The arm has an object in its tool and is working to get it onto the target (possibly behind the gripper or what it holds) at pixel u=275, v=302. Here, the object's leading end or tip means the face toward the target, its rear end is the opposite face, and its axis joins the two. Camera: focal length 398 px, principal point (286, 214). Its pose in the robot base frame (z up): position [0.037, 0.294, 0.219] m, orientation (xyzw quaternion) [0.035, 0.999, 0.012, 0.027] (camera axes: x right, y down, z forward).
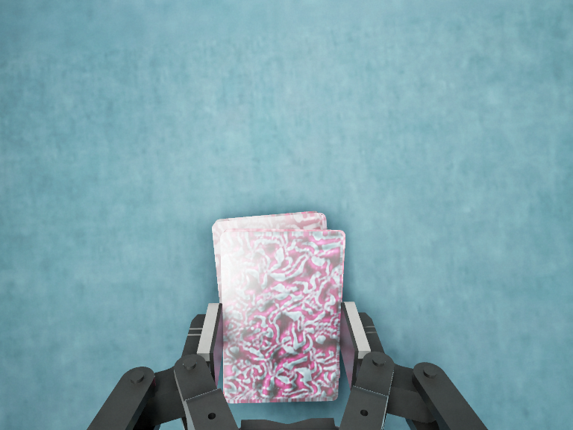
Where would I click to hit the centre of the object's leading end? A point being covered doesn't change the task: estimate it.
(282, 316)

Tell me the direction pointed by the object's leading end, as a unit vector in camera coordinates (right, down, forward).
[-0.04, -0.19, 0.98]

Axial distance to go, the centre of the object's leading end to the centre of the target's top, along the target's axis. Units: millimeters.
Can't tell exactly when looking along the axis: roughly 9 to 31 mm. A side view would help.

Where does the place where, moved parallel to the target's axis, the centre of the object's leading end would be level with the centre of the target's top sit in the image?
(283, 310)

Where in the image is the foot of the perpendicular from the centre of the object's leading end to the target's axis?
(273, 308)

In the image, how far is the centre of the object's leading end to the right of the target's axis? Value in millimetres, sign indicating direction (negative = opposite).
4

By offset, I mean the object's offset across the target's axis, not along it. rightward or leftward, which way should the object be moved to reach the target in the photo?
leftward

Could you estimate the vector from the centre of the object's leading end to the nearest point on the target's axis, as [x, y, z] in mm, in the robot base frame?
[4.1, -4.6, 0.0]

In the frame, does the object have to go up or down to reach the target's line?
It has to go up in the frame.

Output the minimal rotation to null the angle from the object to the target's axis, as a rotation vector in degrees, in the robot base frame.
[10, 5, 0]

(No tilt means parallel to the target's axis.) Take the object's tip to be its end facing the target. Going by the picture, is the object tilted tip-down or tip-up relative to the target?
tip-up

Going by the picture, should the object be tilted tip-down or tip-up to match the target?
tip-down

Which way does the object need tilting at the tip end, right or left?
Right

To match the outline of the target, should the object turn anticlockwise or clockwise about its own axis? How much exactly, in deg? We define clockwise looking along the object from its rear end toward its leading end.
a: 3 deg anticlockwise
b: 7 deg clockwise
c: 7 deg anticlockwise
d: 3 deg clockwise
c

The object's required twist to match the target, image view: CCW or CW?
CCW

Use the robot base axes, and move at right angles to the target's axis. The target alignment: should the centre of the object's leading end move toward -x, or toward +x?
+x

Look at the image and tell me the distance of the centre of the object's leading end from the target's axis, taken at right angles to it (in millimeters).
6 mm
